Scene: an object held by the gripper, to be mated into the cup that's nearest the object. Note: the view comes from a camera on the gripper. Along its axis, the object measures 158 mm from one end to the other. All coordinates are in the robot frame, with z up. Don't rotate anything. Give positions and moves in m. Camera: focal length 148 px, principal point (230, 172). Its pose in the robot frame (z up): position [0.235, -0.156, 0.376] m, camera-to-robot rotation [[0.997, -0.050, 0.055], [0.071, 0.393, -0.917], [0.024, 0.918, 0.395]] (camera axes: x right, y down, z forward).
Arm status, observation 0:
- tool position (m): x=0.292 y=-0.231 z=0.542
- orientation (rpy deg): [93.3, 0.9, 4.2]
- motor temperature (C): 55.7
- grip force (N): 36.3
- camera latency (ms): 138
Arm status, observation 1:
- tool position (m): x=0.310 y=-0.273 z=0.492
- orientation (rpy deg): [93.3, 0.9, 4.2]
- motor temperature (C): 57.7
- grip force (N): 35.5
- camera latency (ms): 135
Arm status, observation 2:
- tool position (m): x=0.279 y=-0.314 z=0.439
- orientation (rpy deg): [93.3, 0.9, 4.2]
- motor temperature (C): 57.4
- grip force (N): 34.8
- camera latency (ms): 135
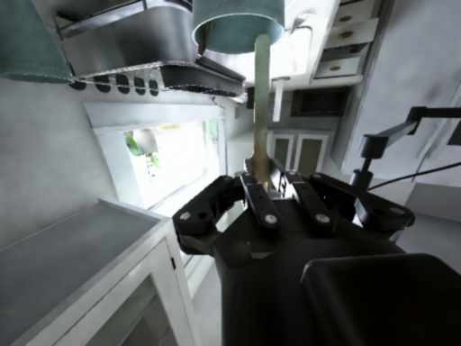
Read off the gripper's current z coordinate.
0.439
